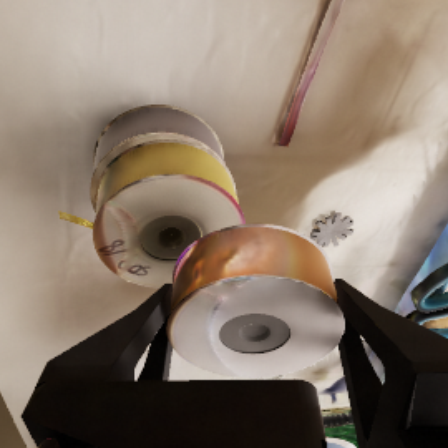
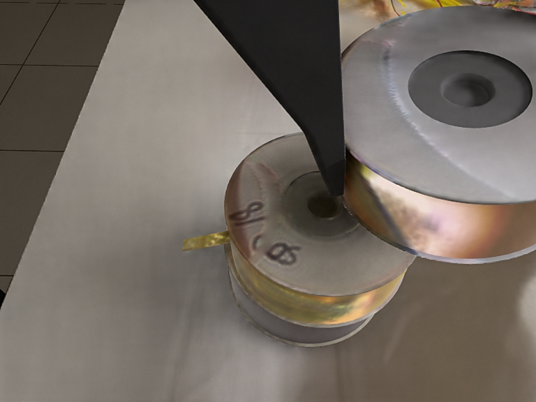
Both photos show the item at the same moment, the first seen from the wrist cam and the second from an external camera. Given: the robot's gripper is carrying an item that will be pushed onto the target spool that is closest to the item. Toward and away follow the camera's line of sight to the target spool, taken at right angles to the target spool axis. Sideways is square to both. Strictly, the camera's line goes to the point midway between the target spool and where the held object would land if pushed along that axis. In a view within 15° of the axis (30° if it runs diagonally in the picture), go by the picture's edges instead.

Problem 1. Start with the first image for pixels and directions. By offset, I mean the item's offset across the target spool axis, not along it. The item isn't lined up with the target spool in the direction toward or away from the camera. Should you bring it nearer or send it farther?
Nearer

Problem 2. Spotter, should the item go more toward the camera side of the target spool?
Yes

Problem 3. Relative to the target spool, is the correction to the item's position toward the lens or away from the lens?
Toward the lens

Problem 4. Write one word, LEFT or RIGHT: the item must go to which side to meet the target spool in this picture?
LEFT

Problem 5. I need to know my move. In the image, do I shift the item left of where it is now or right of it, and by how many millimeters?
Left of it, 31.3 mm

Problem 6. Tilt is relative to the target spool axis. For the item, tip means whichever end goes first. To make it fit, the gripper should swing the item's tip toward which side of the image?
Left
